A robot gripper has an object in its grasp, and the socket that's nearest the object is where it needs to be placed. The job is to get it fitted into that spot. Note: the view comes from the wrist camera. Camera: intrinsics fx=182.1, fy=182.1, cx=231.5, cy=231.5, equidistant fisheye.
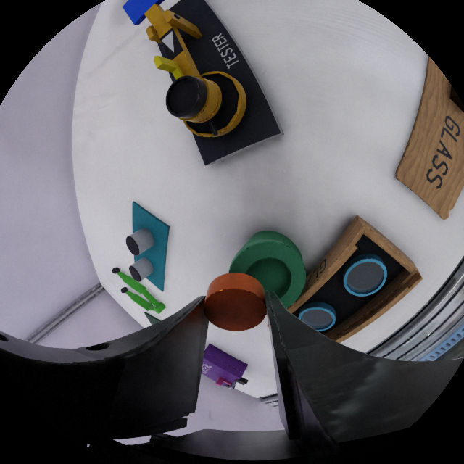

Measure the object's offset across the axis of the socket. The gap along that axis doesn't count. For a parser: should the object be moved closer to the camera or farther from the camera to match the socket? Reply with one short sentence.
It should be moved farther from the camera.

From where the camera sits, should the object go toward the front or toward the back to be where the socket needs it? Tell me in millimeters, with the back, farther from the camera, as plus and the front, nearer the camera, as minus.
+5.6 mm

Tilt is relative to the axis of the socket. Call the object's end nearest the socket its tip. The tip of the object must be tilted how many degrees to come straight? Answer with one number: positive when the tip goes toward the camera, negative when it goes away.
-15°

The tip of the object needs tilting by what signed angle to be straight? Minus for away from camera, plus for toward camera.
-15°

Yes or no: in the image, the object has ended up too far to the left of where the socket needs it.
Yes

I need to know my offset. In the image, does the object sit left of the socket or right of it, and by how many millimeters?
Left of it, 23.7 mm
